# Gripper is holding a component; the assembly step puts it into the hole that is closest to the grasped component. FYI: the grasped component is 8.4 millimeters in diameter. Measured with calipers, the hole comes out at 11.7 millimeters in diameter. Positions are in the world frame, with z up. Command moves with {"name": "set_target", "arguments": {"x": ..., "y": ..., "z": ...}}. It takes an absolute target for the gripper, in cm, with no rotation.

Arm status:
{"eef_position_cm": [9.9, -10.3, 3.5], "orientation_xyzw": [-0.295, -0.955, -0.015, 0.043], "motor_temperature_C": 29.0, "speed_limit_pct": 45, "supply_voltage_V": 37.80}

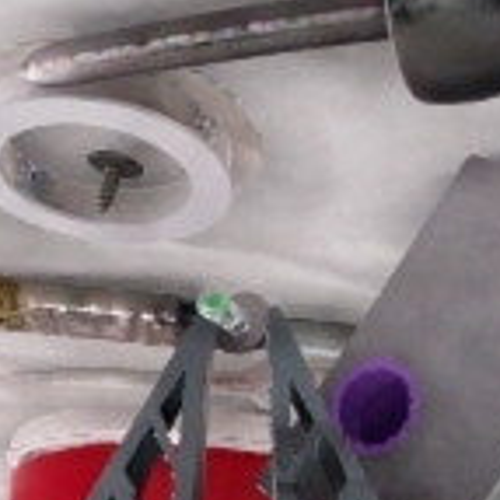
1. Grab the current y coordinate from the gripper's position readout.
-10.3 cm
